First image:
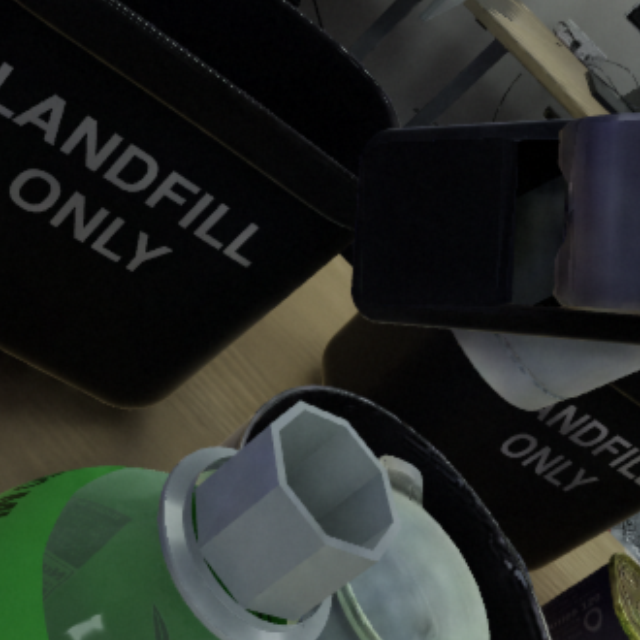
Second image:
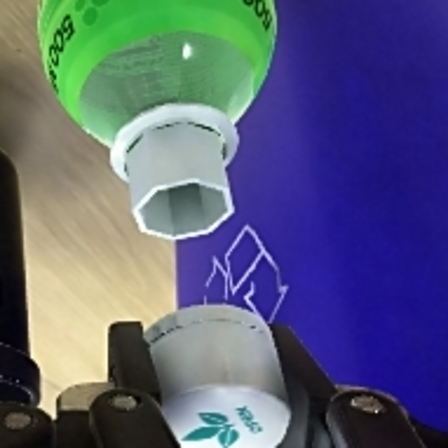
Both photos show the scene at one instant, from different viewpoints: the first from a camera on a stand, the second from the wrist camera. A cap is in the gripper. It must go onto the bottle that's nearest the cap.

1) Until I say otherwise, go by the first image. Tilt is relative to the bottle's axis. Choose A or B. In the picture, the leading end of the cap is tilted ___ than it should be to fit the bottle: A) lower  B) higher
B

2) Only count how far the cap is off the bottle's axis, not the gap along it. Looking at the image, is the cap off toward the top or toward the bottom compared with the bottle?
It's off toward the top of the image.

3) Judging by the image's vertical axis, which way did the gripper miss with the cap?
Up

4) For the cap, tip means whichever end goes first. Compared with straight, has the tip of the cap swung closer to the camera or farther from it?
farther

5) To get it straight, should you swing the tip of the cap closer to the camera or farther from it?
closer
